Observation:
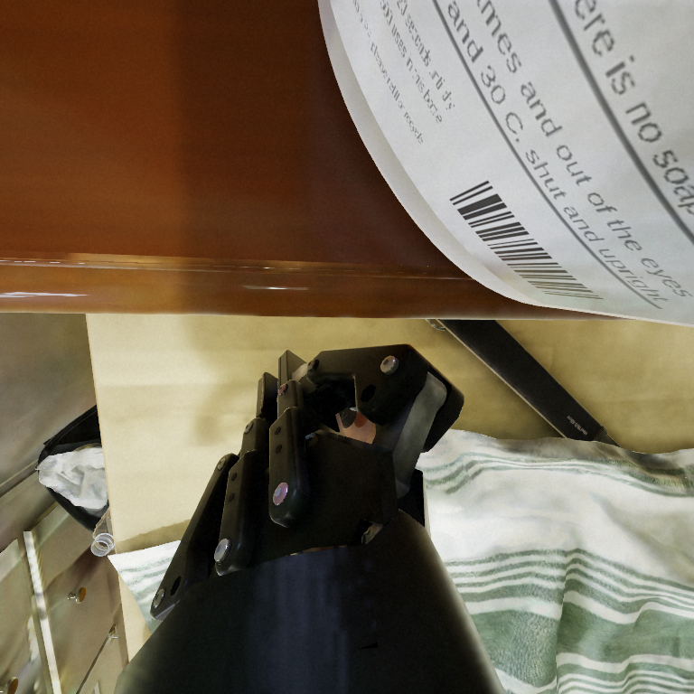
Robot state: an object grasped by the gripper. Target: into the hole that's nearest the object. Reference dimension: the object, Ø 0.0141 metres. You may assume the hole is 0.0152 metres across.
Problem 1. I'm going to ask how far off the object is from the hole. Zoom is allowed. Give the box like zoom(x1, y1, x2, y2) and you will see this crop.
zoom(300, 360, 400, 460)
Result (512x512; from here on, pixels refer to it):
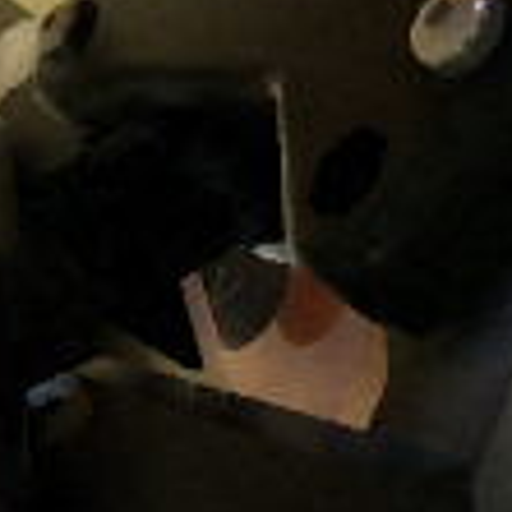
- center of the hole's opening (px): (314, 282)
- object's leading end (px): (260, 304)
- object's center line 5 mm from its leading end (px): (229, 284)
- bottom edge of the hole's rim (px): (293, 346)
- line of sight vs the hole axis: 57°
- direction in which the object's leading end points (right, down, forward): [0.73, 0.55, 0.41]
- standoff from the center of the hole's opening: 3.9 mm
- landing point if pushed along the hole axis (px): (286, 313)
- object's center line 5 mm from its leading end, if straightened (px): (225, 292)
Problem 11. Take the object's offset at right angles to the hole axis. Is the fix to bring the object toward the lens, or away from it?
Toward the lens, 3.6 mm.
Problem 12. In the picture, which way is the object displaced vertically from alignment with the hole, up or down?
Down
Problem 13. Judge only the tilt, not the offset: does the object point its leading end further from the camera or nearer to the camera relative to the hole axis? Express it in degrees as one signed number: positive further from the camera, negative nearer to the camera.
0
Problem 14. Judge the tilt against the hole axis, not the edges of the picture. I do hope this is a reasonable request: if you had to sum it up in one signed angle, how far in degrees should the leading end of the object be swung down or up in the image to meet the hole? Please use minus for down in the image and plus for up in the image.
+11°
